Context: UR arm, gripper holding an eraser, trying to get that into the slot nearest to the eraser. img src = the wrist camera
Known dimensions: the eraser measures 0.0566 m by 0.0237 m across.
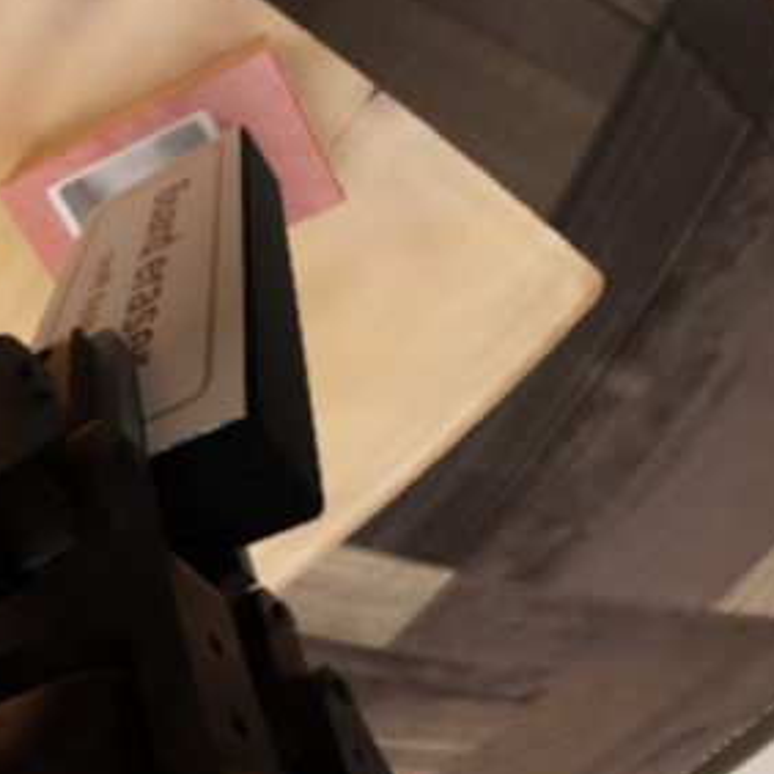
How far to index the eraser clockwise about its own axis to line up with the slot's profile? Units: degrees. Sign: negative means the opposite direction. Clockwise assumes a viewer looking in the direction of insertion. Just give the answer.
4
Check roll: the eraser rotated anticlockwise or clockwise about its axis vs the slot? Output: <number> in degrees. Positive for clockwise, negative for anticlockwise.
-4
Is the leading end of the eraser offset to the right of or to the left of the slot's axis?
right
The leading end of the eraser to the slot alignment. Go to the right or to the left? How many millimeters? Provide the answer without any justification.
left, 14.4 mm
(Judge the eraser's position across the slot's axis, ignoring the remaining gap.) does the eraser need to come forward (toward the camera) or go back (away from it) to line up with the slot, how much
back, 11.6 mm
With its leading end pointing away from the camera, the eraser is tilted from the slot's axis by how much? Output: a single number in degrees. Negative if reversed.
-1
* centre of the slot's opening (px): [141, 183]
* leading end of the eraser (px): [183, 196]
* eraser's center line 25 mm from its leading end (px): [177, 230]
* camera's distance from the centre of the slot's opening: 25.9 cm
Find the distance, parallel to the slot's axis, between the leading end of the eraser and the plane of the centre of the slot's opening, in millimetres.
Can't tell exactly at this size: probably 15 to 42 mm. A closer look would help.
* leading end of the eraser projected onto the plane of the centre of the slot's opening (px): [189, 165]
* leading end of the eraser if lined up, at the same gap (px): [129, 217]
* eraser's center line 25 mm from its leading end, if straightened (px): [176, 228]
